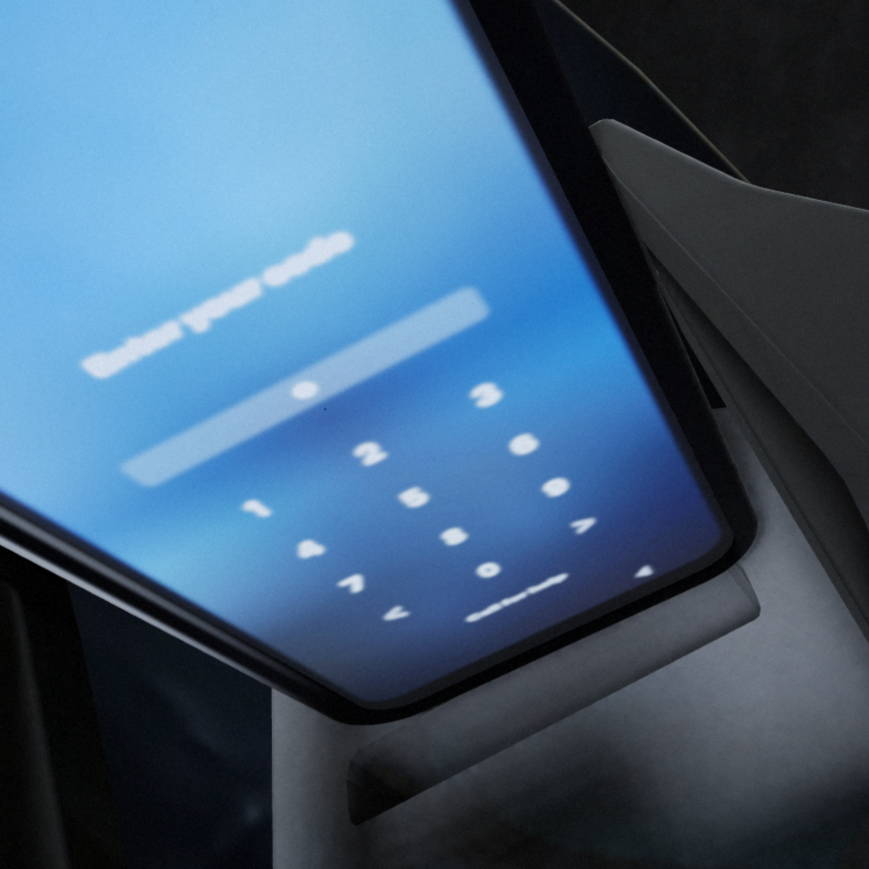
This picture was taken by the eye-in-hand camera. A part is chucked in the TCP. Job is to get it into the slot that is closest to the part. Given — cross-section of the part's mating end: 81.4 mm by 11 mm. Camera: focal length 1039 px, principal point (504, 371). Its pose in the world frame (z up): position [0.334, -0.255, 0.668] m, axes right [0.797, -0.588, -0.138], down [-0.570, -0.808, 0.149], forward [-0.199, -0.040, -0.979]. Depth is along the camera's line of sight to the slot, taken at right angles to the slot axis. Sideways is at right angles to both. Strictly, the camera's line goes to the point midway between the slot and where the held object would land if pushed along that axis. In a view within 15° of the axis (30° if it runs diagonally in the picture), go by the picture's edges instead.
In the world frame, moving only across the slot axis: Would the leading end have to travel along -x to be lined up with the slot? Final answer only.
yes
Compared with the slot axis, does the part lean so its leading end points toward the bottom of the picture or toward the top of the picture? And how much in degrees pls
0 degrees
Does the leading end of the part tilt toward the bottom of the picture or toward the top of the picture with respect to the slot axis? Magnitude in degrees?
0 degrees
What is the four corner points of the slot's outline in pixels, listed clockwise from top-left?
(344, 756), (733, 548), (765, 614), (349, 829)
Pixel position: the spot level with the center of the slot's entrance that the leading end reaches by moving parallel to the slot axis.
(570, 639)
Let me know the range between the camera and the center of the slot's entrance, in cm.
19.6 cm
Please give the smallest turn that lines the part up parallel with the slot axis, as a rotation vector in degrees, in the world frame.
[-13, -2, 5]
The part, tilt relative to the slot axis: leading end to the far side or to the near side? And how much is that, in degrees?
far side, 14 degrees
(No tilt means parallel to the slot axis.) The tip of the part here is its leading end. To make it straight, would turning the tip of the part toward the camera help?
Yes
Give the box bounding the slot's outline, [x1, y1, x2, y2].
[344, 548, 765, 829]
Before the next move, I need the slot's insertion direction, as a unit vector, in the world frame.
[-0.06, -0.83, -0.56]
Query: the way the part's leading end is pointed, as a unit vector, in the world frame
[-0.16, -0.67, -0.73]
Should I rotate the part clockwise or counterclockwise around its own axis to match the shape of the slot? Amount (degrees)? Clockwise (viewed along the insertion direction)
0 degrees
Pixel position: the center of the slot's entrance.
(539, 690)
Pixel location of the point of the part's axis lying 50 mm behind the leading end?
(440, 509)
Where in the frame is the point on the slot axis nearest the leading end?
(523, 676)
